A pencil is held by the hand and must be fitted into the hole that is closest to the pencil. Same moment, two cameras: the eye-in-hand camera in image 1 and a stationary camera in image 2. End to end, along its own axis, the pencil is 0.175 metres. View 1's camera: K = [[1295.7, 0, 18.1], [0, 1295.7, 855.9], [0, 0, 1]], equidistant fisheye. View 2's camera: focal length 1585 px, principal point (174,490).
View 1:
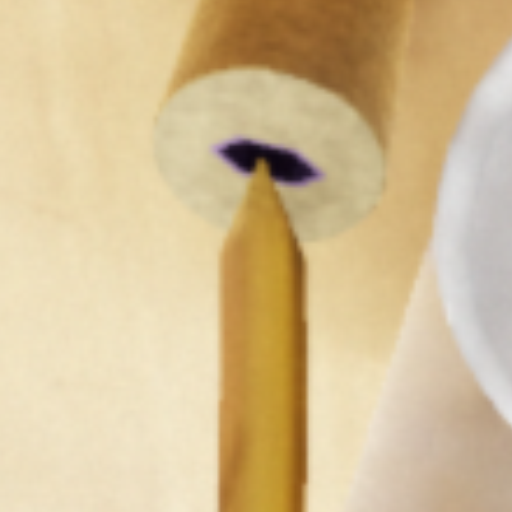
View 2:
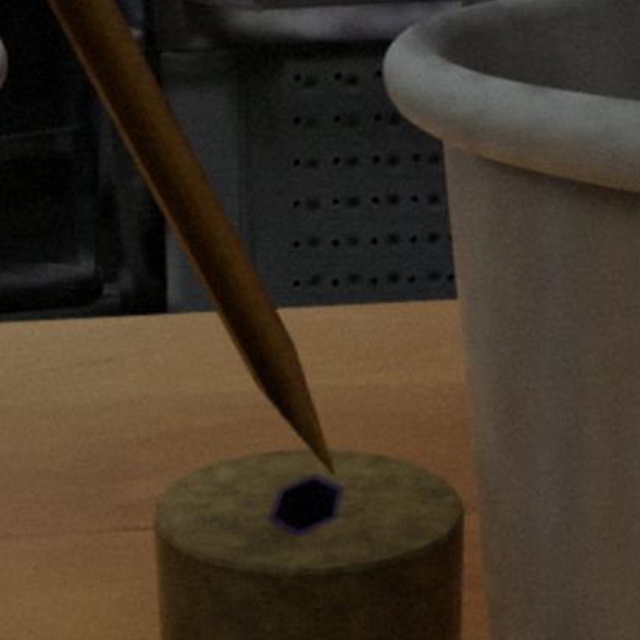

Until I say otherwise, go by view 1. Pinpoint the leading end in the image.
(261,160)

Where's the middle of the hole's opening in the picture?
(267,161)

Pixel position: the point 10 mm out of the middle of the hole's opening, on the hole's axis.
(256,204)

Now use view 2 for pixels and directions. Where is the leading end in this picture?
(333,473)

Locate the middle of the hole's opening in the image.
(307,503)

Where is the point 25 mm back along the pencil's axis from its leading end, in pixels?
(237,291)

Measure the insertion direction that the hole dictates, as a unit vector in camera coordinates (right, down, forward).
[0.05, 0.92, 0.38]

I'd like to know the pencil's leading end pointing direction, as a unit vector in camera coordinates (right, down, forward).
[0.45, 0.76, 0.47]

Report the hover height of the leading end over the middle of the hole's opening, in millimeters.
3.5

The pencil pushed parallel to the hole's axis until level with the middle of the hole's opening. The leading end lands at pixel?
(334,501)

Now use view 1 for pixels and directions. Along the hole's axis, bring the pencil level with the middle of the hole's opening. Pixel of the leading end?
(265,146)

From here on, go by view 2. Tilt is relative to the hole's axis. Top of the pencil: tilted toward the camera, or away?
Toward

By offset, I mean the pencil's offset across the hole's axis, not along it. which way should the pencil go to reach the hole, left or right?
left

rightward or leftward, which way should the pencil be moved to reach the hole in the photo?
leftward

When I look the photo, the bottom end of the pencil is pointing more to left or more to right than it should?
right

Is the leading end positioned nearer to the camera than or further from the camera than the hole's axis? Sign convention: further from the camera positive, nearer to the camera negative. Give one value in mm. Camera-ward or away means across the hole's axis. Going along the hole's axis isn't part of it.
0.5

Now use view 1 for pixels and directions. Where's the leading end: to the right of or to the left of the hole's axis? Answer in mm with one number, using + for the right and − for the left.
-0.9

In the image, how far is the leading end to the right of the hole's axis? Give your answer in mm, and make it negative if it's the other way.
-0.9

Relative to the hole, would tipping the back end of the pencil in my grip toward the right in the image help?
No
